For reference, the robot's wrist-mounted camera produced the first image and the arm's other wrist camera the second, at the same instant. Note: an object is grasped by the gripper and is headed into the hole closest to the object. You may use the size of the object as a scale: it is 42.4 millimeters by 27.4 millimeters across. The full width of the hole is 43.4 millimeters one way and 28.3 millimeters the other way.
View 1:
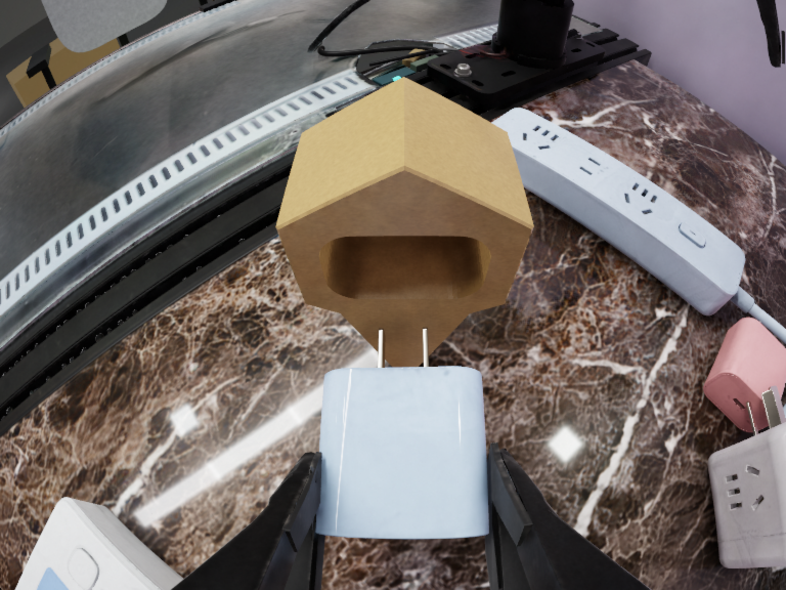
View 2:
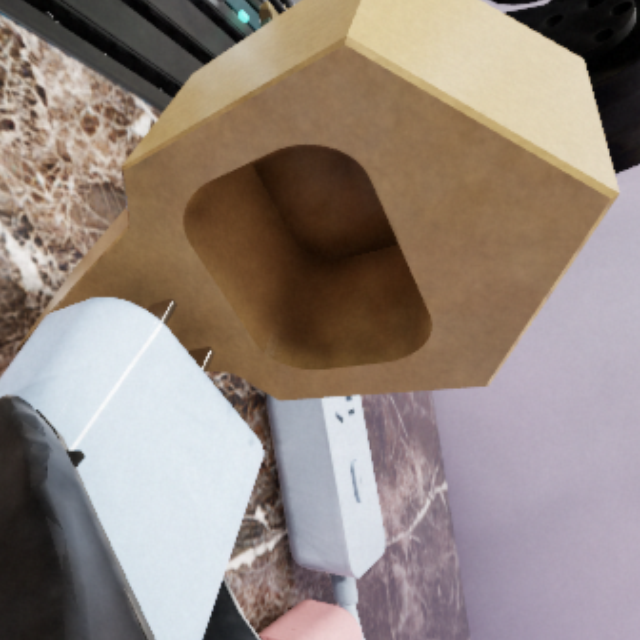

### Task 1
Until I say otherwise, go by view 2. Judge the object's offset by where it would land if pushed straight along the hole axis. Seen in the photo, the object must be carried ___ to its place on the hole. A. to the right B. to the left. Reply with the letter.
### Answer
A

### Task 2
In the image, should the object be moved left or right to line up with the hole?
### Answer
Right

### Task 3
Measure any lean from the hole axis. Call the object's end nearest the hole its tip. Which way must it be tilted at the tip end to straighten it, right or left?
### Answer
left

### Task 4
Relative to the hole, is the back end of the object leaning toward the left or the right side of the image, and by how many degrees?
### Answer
Toward the left side, 2 degrees

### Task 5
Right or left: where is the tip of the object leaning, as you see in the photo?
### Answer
right

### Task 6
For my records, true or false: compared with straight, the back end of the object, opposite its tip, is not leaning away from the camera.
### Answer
False

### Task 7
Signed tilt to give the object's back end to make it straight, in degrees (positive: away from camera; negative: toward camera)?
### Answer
-2°

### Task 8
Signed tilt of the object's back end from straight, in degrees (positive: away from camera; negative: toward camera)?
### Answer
+2°

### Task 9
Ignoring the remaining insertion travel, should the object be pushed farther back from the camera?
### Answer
No.

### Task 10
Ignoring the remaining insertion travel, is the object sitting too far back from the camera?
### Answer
Yes.

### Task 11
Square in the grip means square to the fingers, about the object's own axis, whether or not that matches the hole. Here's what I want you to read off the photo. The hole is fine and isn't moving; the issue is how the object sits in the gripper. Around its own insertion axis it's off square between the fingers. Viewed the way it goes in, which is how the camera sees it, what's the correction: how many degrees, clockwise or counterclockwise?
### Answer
4 degrees clockwise

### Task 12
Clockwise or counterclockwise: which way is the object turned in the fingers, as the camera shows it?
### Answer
counterclockwise

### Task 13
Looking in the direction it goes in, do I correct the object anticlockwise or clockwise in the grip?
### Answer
clockwise

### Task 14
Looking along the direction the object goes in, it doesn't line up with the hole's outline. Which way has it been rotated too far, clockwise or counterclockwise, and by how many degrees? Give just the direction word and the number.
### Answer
counterclockwise 3
